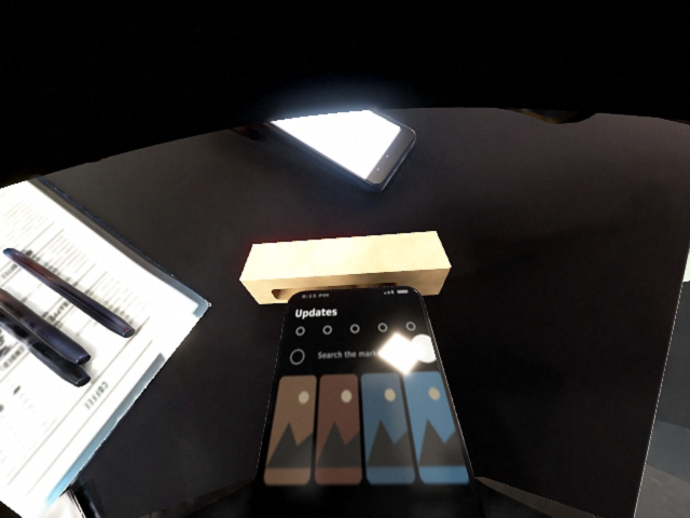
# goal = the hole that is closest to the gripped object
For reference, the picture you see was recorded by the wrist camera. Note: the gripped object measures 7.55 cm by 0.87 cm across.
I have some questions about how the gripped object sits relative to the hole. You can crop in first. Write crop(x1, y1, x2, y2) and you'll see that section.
crop(150, 128, 540, 518)
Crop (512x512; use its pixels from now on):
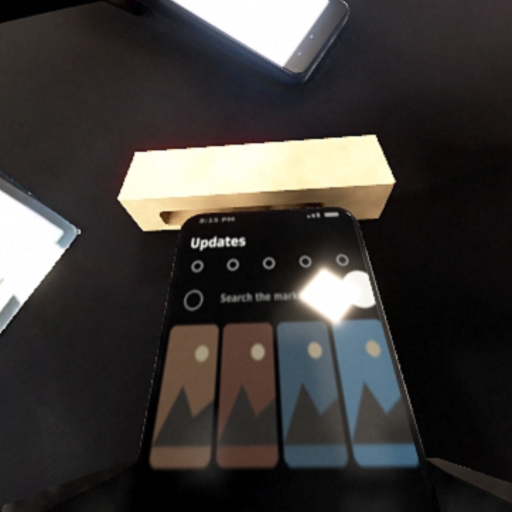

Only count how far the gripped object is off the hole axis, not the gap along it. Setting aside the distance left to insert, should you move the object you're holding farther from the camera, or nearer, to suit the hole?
Farther

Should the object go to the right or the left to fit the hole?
It should go to the left.

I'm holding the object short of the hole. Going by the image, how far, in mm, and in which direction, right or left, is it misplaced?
11.5 mm, right

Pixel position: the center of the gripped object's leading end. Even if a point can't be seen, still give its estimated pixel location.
(266, 212)

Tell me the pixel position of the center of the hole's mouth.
(242, 214)

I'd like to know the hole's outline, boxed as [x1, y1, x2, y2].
[156, 201, 327, 225]

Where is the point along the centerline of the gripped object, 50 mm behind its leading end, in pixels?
(272, 343)

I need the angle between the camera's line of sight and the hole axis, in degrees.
58°

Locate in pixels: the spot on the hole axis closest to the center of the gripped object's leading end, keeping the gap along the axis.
(241, 223)

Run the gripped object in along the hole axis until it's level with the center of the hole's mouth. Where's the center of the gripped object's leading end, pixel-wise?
(266, 203)

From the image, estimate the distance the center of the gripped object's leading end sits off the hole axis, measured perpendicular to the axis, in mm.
14.4 mm
